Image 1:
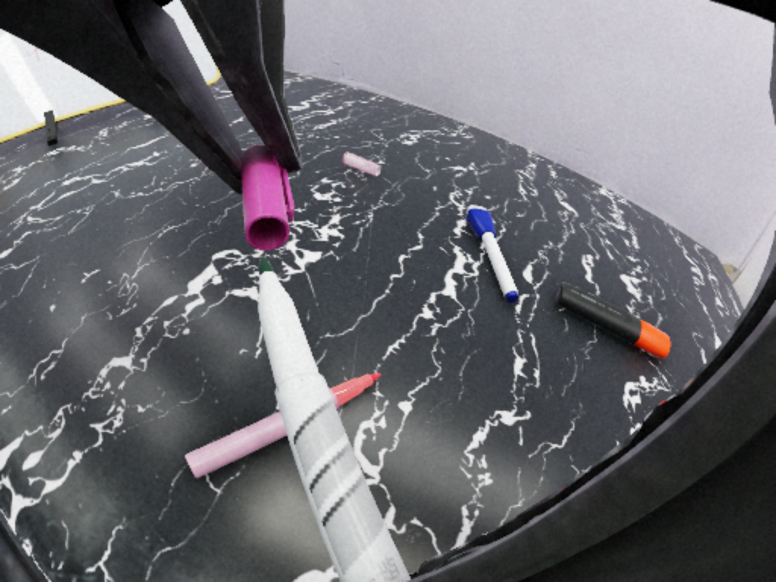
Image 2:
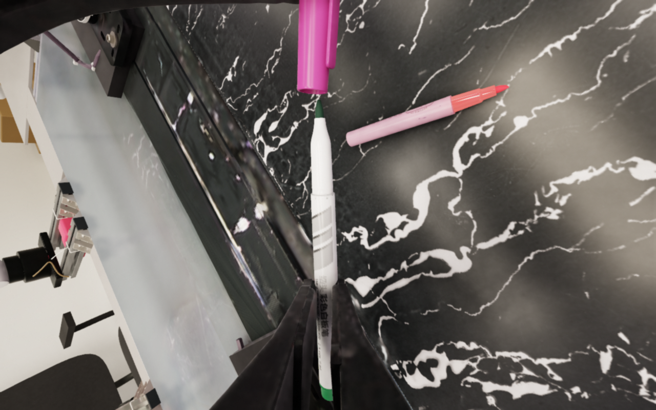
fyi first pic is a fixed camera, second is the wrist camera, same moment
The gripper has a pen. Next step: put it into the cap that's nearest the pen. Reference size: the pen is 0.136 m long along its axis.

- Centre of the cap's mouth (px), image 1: [267, 233]
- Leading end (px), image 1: [262, 258]
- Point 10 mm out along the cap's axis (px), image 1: [271, 260]
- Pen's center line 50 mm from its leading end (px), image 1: [323, 454]
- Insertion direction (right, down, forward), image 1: [-0.31, -0.70, 0.64]
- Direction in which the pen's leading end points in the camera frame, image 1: [-0.39, -0.72, 0.58]
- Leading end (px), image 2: [319, 99]
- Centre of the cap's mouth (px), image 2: [312, 91]
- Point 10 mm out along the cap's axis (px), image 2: [311, 120]
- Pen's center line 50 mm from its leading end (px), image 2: [324, 225]
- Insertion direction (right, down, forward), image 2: [0.06, -0.97, -0.24]
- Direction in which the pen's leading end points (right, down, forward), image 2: [-0.03, -0.97, -0.22]
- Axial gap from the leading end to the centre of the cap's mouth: 2 mm
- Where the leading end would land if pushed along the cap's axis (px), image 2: [319, 94]
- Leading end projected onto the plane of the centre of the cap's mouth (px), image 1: [262, 253]
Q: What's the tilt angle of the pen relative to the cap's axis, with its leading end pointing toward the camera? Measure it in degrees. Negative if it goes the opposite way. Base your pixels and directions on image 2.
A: -1
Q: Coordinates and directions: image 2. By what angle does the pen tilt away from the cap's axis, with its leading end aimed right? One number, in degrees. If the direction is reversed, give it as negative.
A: -6
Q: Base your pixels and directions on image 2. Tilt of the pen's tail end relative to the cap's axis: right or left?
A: Right
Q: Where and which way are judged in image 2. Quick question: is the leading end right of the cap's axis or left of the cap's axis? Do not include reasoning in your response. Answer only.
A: Right
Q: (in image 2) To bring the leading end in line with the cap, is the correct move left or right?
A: Left
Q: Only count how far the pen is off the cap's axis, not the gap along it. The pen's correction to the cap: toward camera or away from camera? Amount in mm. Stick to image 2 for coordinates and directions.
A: Toward camera, 6 mm.
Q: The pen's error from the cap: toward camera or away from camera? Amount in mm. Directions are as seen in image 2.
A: Away from camera, 6 mm.
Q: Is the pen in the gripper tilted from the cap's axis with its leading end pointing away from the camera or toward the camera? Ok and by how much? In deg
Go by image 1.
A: Toward, 3°
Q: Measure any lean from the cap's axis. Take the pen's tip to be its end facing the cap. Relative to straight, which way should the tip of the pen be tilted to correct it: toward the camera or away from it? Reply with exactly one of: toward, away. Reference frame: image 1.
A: away
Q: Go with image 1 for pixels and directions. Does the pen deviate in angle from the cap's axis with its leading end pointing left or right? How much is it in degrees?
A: Left, 5°
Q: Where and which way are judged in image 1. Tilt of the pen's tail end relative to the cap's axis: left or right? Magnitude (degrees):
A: Right, 5°
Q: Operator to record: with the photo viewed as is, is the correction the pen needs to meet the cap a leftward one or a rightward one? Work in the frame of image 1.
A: Rightward
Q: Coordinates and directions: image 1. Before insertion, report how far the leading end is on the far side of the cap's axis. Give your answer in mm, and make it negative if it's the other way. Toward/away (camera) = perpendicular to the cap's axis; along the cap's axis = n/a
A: 6
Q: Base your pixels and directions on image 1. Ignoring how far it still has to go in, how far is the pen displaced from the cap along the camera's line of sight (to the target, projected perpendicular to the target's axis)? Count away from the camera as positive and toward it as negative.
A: +6 mm
